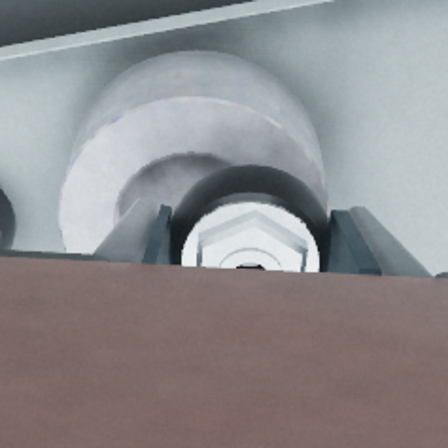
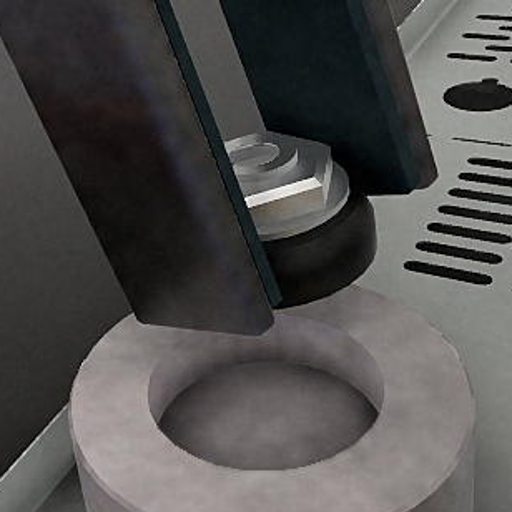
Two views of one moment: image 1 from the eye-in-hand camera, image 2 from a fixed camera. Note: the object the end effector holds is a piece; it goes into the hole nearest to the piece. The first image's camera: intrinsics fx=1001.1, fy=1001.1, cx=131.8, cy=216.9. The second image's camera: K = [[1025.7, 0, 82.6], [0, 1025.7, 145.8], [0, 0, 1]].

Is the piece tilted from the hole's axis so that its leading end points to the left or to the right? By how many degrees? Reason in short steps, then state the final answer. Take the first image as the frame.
Leading end at [249, 238]
10 mm back along its center line: [249, 265]
If it were straight, that would be at [250, 268]
The difference has a component of 1.0 px to the left
At about 5.75 px/mm, that's 1.0 / 5.75 = 0.2 mm
Its rear end leans asin(0.2 / 10) = 1° that way, so its leading end points to the right
Final answer: 1° right
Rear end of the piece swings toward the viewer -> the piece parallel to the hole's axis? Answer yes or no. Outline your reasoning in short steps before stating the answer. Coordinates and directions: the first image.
If it were straight, the piece would be seen about 31° from end-on
It's seen about 28° from end-on
Its rear end leans 31 - 28 = 3° toward the viewer, so its leading end points away from the viewer
Final answer: no
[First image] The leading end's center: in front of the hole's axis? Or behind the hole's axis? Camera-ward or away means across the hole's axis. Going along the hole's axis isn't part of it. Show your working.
The first image: leading end at [249, 238], hole at [192, 224]
The second image: leading end at [268, 248], hole at [263, 384]
Let g be the gap along the axis, d the offset away from the first image's camera, and s the offset to the right in the first image
s ≈ 10.9 mm
In the first image it looks 2.1 mm out along the axis: 0.51 g + 0.86 d - 0.05 s = 2.1
In the second image it looks 18.6 mm out along the axis: 0.76 g - 0.4 d + 0.51 s = 18.6
Solving: g = 14.3 mm, d = -5.4 mm
Final answer: in front
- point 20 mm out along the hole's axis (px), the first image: [189, 279]
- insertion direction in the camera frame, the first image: [0.08, -0.50, 0.86]
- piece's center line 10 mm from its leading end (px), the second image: [258, 186]
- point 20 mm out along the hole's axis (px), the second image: [251, 263]
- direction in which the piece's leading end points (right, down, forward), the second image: [0.21, 0.89, 0.41]
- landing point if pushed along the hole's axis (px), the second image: [275, 330]
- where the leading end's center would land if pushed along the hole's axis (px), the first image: [247, 200]
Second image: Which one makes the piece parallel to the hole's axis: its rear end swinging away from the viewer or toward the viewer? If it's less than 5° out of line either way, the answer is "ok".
ok
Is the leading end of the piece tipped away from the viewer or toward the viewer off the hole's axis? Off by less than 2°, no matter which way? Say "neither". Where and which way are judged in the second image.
neither
